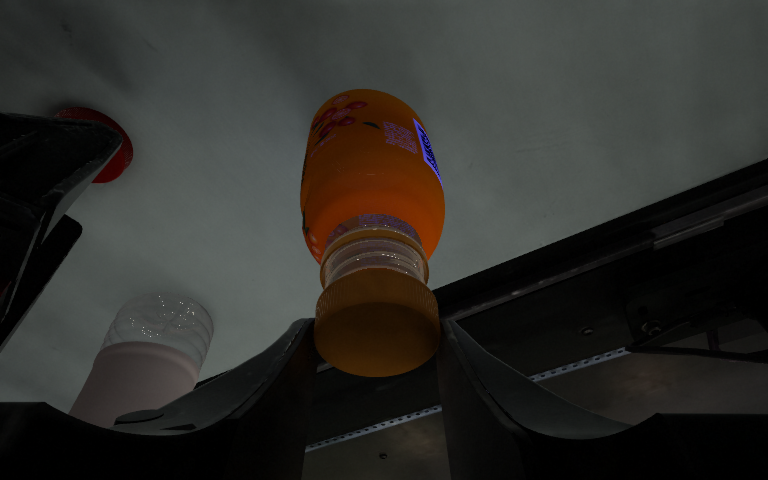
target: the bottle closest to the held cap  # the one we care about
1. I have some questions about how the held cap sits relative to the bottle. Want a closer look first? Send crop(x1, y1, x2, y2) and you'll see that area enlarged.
crop(290, 200, 470, 380)
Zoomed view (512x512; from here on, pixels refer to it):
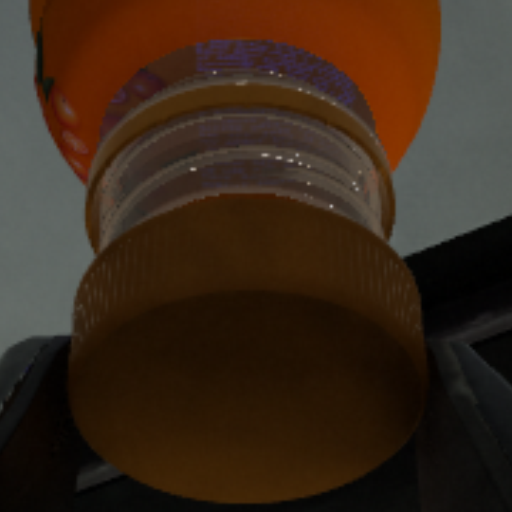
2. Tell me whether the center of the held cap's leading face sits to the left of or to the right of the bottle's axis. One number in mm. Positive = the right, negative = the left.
0.3
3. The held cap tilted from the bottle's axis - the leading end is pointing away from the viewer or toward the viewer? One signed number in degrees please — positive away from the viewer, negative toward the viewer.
0
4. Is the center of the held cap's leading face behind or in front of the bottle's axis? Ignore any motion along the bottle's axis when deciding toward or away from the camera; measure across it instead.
in front
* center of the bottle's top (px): (243, 285)
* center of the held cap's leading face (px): (247, 321)
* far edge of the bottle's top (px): (246, 371)
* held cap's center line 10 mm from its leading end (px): (248, 392)
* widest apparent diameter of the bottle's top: 274 px
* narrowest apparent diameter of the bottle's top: 184 px
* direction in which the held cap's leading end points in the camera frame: [-0.02, -0.65, 0.76]
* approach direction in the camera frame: [-0.04, -0.65, 0.76]
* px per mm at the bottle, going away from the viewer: 5.5
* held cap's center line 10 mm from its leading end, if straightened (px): (250, 393)
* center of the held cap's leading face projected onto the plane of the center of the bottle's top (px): (245, 267)
